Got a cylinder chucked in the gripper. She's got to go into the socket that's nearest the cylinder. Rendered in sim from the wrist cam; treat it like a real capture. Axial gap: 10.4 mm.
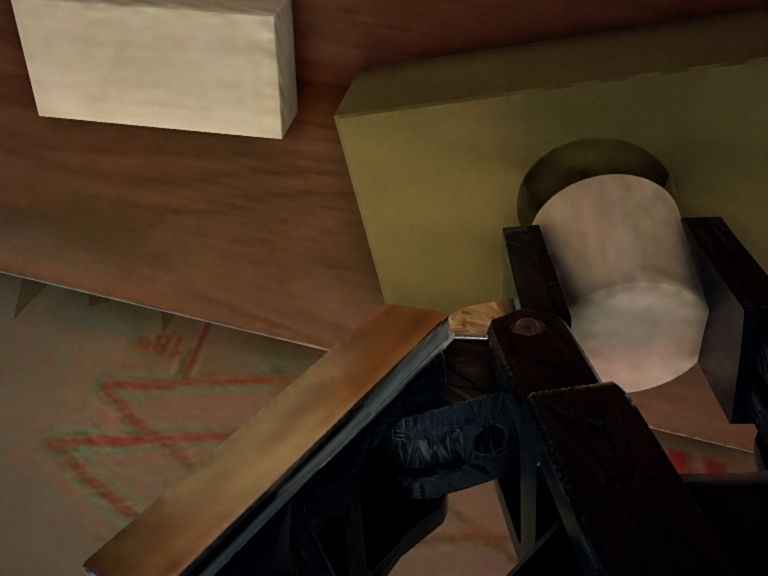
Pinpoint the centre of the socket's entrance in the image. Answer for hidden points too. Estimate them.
(594, 207)

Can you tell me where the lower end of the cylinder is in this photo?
(603, 231)

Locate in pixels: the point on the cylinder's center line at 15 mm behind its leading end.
(616, 285)

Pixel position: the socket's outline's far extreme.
(595, 271)

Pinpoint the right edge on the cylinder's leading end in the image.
(679, 221)

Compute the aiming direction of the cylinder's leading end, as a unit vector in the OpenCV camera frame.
[0.01, -0.71, 0.71]

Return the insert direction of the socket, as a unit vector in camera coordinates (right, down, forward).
[0.19, -0.58, 0.79]

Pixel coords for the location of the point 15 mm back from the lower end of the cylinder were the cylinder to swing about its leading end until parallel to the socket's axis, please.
(603, 274)

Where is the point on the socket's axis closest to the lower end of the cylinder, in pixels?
(594, 233)

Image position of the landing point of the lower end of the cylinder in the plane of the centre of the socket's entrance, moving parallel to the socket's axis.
(602, 204)

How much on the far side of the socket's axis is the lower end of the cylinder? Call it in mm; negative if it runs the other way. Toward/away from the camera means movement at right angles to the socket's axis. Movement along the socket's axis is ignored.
-0.6

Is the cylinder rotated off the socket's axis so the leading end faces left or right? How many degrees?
9° left

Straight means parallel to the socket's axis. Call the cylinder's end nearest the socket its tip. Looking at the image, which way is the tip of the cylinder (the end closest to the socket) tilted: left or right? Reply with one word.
left

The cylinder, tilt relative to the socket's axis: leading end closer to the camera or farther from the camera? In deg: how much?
10° closer

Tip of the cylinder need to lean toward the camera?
No
